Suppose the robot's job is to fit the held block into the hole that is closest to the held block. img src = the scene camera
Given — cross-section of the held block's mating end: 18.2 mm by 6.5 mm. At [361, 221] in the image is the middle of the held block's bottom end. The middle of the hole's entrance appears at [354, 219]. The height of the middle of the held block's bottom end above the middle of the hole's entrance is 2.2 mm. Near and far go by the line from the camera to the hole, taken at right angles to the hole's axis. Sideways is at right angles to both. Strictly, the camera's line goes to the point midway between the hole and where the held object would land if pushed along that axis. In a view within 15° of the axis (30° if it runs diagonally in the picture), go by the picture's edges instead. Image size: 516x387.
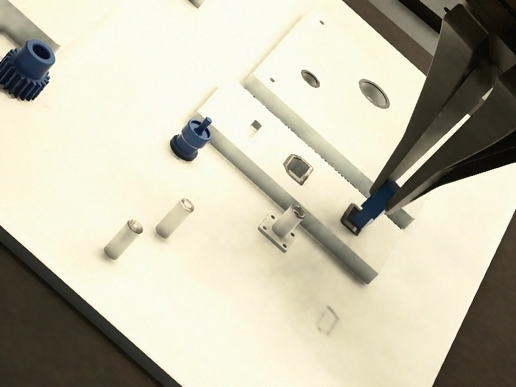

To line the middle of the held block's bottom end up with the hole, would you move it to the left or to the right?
left
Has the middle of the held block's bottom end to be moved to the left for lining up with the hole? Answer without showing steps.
yes
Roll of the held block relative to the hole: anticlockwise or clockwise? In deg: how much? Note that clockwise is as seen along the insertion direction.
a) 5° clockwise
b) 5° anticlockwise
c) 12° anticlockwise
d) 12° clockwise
d
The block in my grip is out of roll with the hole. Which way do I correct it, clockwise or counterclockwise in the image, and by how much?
Counterclockwise, by 12°.
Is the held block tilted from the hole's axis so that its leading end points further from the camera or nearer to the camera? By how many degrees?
4° nearer
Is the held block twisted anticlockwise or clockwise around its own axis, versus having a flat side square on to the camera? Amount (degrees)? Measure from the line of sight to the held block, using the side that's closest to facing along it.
6° clockwise
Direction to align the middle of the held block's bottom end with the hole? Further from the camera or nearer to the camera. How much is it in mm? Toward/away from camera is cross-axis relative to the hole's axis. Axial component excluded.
1 mm further
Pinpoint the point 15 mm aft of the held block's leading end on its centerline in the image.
[381, 201]
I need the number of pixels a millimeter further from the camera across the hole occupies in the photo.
1.0
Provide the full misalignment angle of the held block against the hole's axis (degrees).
4
